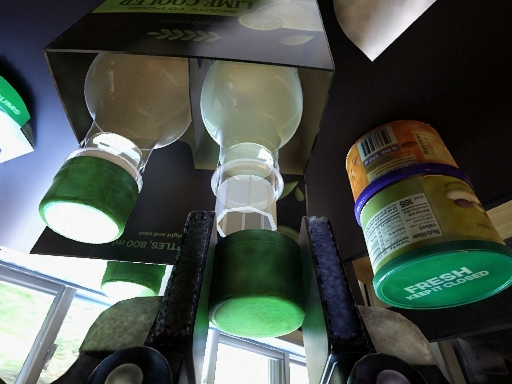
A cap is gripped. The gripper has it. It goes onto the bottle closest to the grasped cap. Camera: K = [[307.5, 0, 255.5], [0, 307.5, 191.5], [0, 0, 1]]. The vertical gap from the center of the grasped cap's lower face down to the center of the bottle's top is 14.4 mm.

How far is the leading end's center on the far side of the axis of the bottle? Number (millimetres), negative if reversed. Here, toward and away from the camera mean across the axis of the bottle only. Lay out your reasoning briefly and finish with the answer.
Leading end at [257, 258], bottle at [245, 225]
Gap along the axis ≈ 14.4 mm
Pushed straight on, it lands at [258, 217]
Its miss has a component of 9.0 px toward the camera
Scale that way ≈ 1.85 px/mm
Offset = 9.0 / 1.85 = 4.9 mm
Answer: -4.9
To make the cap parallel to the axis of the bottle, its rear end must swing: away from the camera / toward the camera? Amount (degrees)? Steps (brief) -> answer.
If it were straight, the cap would be seen about 60° from end-on
It's seen about 55° from end-on
Its rear end leans 60 - 55 = 5° toward the camera, so its leading end points away from the camera
Answer: Away, 5°
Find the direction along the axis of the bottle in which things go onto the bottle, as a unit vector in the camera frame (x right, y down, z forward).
[0.02, -0.75, 0.67]
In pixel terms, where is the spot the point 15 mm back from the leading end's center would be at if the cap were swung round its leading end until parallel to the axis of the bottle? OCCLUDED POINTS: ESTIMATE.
[256, 311]
